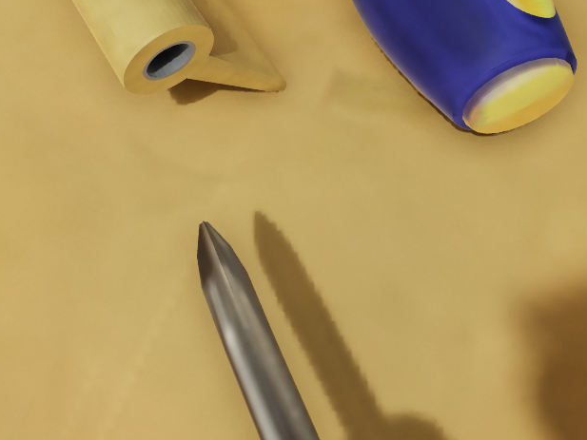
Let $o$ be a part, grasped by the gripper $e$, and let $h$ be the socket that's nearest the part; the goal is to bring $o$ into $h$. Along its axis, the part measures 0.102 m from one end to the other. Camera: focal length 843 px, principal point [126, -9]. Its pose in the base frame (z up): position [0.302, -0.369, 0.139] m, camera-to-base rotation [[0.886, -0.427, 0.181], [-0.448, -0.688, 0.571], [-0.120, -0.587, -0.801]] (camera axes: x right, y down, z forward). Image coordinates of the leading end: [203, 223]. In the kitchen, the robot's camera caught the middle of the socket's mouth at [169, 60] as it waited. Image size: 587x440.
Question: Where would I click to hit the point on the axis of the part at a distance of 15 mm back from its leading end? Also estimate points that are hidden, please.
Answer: [245, 334]

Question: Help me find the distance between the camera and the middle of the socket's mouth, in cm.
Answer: 12.7 cm

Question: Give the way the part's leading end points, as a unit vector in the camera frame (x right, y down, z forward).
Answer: [-0.25, -0.64, 0.73]

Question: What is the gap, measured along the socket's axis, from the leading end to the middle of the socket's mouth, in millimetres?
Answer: 25.9

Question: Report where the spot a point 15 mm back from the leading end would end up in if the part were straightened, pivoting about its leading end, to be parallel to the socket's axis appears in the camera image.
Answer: [268, 332]

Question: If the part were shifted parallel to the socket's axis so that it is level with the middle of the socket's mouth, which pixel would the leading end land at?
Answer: [113, 71]

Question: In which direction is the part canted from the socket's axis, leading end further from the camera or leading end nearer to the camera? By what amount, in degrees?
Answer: 12 deg further

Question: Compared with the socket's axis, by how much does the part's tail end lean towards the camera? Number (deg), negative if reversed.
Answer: 12

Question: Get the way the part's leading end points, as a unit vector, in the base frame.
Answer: [0.18, 0.97, -0.18]

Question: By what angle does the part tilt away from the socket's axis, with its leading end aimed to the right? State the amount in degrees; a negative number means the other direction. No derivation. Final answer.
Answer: 8

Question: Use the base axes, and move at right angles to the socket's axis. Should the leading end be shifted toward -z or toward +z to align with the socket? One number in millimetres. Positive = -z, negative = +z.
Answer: 4.6

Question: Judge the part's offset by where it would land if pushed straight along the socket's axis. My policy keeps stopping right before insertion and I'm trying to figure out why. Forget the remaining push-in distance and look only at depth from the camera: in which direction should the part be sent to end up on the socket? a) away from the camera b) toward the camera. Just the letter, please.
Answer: a

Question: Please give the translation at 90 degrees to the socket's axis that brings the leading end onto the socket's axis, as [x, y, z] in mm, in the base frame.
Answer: [8.8, 0.0, -4.6]

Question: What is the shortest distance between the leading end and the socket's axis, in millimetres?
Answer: 9.9
